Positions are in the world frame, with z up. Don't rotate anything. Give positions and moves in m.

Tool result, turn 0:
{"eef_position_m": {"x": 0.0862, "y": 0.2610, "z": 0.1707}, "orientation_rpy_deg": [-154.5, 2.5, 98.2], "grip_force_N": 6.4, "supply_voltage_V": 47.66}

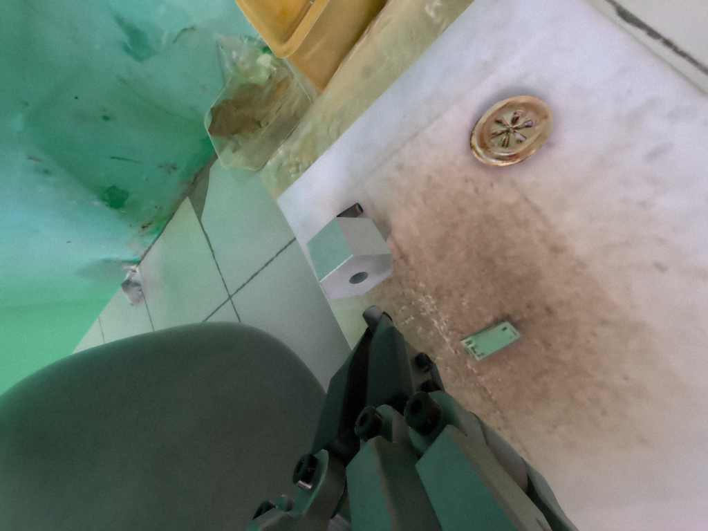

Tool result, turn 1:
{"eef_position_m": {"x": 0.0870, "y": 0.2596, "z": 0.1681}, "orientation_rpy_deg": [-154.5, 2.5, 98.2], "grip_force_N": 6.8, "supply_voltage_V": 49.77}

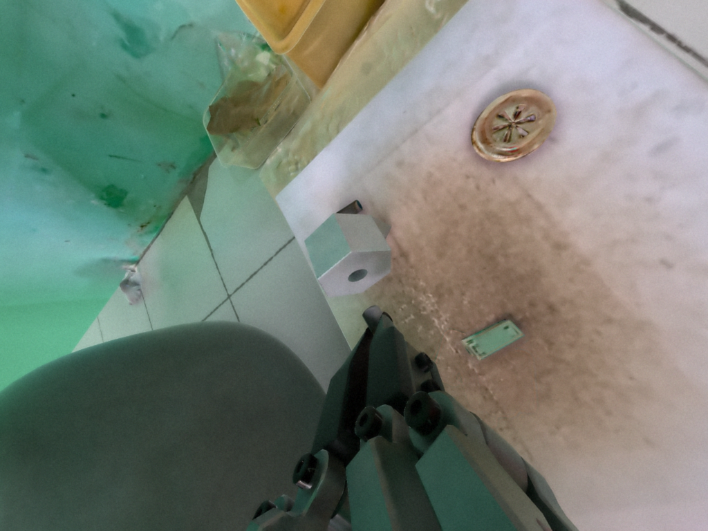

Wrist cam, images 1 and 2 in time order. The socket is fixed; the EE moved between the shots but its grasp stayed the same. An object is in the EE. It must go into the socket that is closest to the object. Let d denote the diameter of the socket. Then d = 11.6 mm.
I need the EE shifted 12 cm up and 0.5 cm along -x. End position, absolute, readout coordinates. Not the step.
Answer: {"x": 0.0820, "y": 0.2596, "z": 0.2881}

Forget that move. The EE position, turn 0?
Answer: {"x": 0.0862, "y": 0.2610, "z": 0.1707}

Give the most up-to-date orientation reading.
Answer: [-154.5, 2.5, 98.2]

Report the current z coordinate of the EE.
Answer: 0.1681
